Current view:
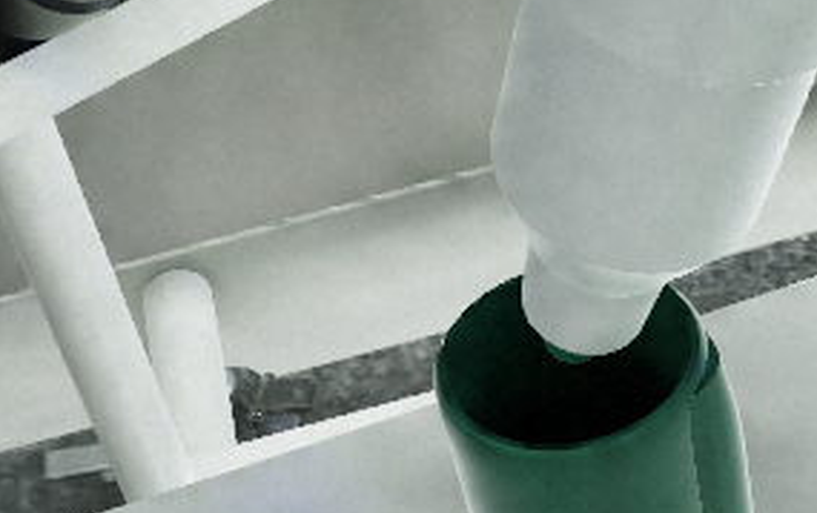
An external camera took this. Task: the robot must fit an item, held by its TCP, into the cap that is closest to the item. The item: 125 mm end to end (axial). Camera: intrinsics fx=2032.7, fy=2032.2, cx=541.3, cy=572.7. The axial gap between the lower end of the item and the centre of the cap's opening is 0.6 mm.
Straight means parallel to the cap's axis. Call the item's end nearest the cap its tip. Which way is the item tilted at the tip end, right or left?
Left
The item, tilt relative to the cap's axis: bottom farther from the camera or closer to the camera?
Farther
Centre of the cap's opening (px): (567, 354)
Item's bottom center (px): (568, 348)
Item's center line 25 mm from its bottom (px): (670, 33)
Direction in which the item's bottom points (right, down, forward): [-0.18, 0.50, 0.85]
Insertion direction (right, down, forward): [0.14, 0.63, 0.76]
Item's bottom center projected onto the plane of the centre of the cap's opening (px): (570, 356)
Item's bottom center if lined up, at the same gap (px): (566, 347)
